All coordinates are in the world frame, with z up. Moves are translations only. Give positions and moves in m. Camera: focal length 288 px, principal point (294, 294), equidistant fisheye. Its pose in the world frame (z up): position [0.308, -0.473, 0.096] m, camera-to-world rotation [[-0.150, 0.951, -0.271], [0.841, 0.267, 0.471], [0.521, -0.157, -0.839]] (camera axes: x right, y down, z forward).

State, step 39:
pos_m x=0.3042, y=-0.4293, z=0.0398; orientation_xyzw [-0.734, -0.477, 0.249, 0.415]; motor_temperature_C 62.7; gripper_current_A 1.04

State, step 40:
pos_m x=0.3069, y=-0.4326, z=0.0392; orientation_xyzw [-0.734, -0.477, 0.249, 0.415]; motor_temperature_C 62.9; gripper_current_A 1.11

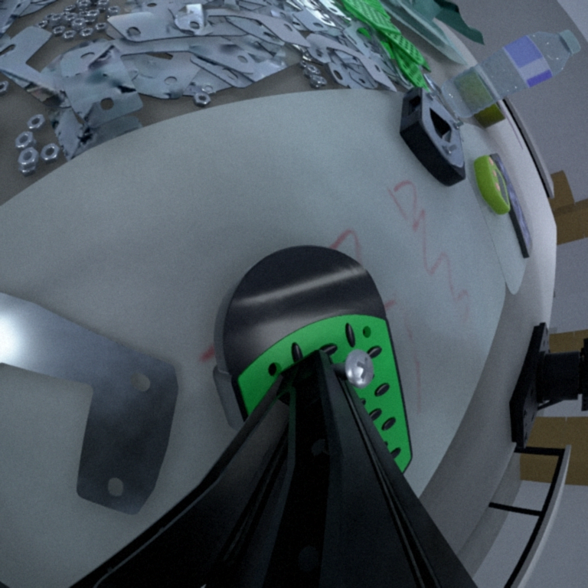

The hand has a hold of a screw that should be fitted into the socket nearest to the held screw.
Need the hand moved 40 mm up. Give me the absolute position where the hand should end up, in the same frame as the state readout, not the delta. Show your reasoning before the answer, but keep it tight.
Now at x=0.3069, y=-0.4326, z=0.0392
Move by x=0.0000, y=0.0000, z=0.0400
x: 0.3069 + 0.0000 = 0.3069
y: -0.4326 + 0.0000 = -0.4326
z: 0.0392 + 0.0400 = 0.0792
Answer: x=0.3069, y=-0.4326, z=0.0792
